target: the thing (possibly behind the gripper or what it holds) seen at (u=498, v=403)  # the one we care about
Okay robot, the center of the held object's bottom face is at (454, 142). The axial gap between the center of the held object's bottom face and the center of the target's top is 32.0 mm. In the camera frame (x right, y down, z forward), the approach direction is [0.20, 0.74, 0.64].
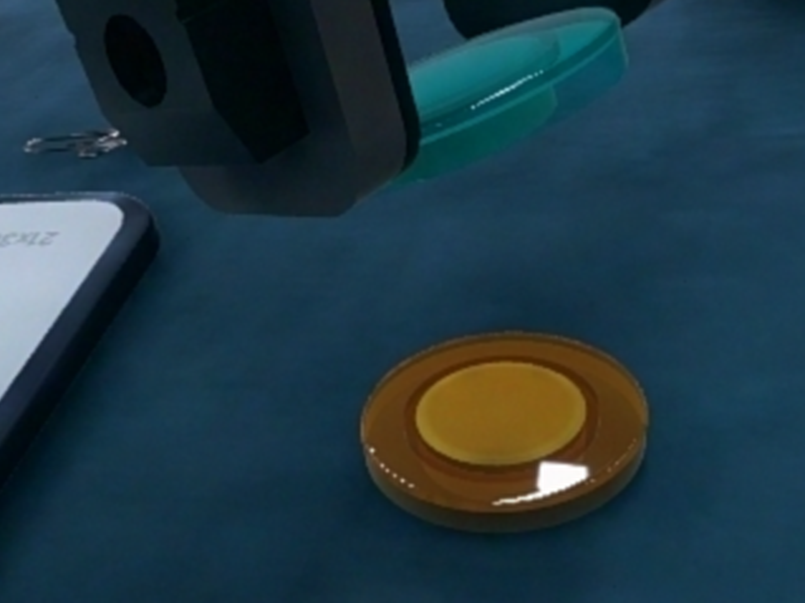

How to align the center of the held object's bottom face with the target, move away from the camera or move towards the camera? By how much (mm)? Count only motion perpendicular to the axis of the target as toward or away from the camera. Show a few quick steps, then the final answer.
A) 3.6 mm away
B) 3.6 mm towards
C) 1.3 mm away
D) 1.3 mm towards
Leading end at (454, 142), target at (498, 403)
Gap along the axis ≈ 32.0 mm
Pushed straight on, it lands at (473, 425)
Its miss has a component of 20.5 px towards the camera
Scale that way ≈ 5.76 px/mm
Offset = 20.5 / 5.76 = 3.6 mm
Answer: A
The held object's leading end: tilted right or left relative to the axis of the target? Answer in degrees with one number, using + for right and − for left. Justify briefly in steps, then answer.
Leading end at (454, 142)
10 mm back along its center line: (417, 29)
If it were straight, that would be at (446, 27)
The difference has a component of 29.8 px left
At about 12.35 px/mm, that's 29.8 / 12.35 = 2.4 mm
Its top leans asin(2.4 / 10) = 14° that way, so its leading end points right
Answer: 14
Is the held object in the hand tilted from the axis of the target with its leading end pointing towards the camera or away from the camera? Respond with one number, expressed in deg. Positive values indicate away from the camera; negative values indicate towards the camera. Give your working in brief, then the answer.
If it were straight, the held object would be seen about 65° from end-on
It's seen about 77° from end-on
Its top leans 77 - 65 = 12° away from the camera, so its leading end points towards the camera
Answer: -12
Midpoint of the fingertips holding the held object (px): (426, 23)
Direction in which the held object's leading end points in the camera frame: [0.40, 0.82, 0.42]
